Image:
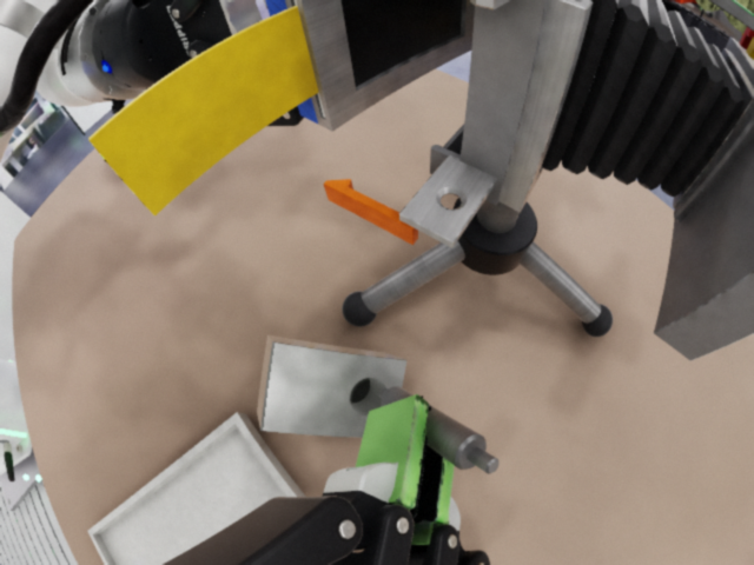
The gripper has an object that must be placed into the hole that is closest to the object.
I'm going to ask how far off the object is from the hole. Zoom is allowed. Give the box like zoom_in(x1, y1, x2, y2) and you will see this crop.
zoom_in(290, 330, 430, 470)
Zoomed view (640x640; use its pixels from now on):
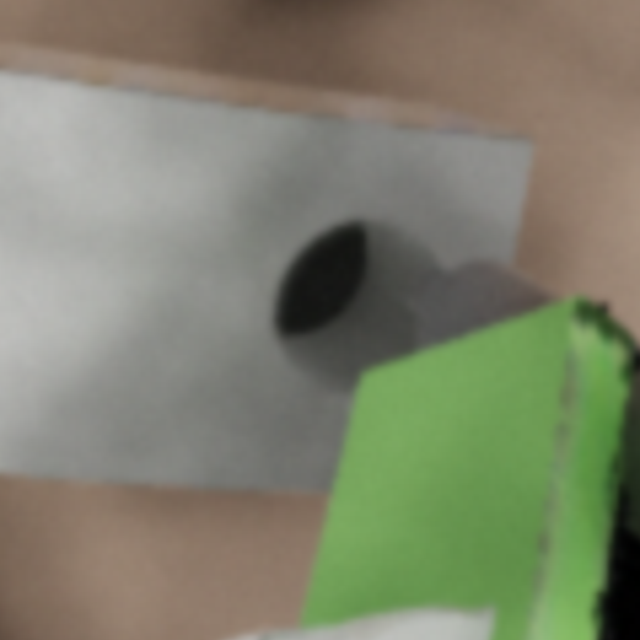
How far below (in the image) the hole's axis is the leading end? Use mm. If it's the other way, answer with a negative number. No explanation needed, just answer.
-3.0
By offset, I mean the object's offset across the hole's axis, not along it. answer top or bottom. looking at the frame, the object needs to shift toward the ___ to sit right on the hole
bottom
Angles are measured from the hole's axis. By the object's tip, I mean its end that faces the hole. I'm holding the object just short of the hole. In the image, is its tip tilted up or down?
Up
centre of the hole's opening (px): (362, 308)
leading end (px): (427, 286)
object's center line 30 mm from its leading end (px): (593, 404)
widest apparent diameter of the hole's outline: 183 px
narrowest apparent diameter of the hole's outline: 163 px
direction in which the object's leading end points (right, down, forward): [-0.42, -0.04, 0.91]
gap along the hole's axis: 4.9 mm
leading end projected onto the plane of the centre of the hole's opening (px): (406, 274)
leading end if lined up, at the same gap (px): (382, 322)
